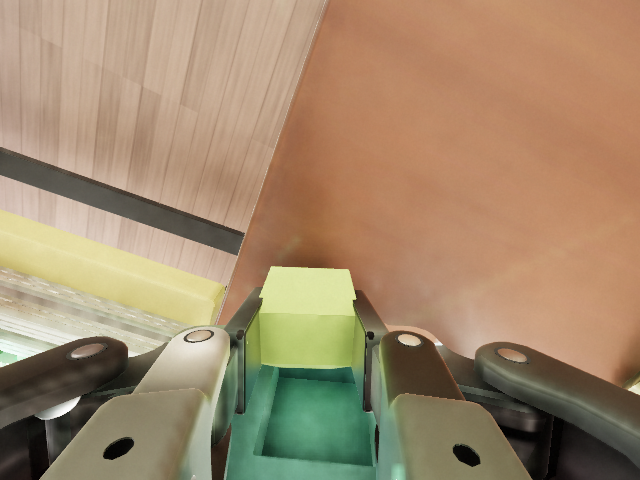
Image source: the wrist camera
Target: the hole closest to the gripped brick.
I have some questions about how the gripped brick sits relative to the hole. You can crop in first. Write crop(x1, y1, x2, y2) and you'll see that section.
crop(200, 190, 490, 480)
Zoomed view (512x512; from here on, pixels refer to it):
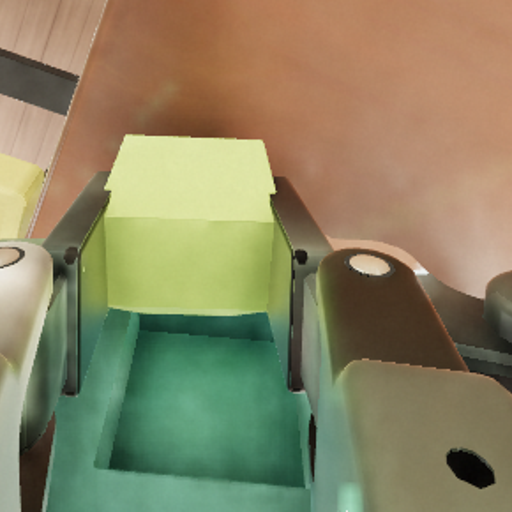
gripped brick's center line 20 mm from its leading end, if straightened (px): [192, 192]
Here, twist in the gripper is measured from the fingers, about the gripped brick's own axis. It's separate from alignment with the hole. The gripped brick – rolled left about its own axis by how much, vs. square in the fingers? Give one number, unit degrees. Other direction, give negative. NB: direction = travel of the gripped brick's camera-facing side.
0
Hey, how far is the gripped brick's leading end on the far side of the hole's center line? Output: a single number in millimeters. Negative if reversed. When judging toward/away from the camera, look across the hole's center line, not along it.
17.8
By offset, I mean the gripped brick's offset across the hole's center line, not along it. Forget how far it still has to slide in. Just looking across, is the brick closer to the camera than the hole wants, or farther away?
farther away
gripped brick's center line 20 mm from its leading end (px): [191, 187]
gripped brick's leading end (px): [188, 268]
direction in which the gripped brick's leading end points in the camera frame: [-0.05, 0.94, 0.33]
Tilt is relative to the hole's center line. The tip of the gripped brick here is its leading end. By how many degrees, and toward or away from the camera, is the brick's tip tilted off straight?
5 degrees, toward the camera.
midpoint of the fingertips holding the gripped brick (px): [192, 218]
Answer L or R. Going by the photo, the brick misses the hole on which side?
L
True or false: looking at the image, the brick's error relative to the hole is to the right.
False
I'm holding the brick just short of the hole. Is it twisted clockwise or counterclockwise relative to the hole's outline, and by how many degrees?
Counterclockwise, 3 degrees.
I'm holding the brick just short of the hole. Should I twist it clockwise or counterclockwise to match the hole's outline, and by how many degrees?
Clockwise, 3 degrees.
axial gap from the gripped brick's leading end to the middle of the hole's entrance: 6.5 mm
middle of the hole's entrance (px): [213, 368]
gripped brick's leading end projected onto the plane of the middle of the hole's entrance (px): [187, 290]
